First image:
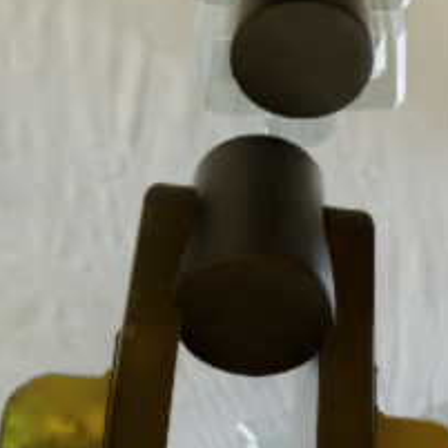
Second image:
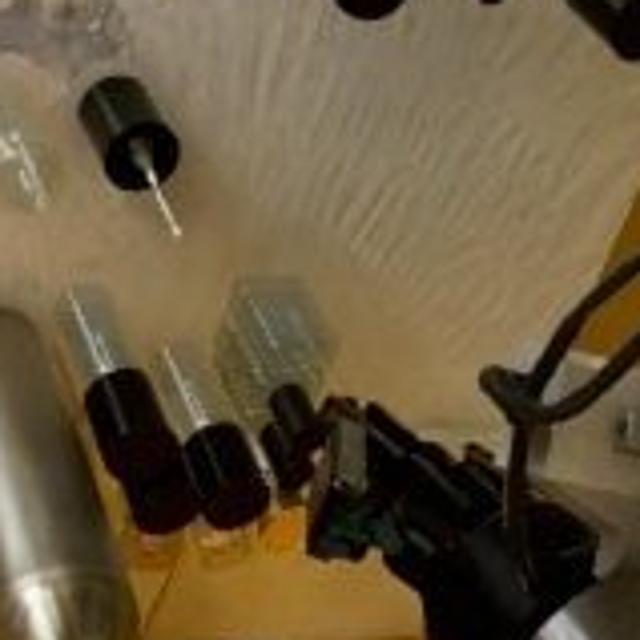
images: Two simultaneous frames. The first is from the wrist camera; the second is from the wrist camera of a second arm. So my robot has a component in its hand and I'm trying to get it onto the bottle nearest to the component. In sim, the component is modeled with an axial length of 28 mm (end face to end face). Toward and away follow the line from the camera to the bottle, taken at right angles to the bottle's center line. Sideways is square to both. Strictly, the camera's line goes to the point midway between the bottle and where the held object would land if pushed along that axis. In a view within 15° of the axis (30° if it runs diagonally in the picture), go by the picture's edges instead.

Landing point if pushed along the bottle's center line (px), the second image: (322, 381)
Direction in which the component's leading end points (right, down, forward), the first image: [-0.04, -0.41, 0.91]
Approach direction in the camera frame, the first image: [-0.01, -0.56, 0.83]
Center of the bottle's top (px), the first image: (300, 118)
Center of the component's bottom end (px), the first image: (258, 192)
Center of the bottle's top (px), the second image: (311, 378)
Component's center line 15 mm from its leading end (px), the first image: (255, 257)
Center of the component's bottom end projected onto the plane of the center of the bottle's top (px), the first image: (263, 113)
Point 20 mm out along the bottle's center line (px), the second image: (328, 410)
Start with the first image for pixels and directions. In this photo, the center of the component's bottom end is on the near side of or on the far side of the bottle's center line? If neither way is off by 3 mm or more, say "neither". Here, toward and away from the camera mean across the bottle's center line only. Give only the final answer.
neither
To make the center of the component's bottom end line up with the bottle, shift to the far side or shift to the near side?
Far side
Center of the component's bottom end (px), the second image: (337, 410)
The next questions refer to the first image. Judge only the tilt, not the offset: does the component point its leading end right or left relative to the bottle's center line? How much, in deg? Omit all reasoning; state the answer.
1 deg left
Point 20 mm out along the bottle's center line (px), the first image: (300, 206)
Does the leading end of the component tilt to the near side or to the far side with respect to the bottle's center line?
Far side
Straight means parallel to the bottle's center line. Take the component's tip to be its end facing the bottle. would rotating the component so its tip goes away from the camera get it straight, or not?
no
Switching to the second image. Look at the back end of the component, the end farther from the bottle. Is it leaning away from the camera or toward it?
Away
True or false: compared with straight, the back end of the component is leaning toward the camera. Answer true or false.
false
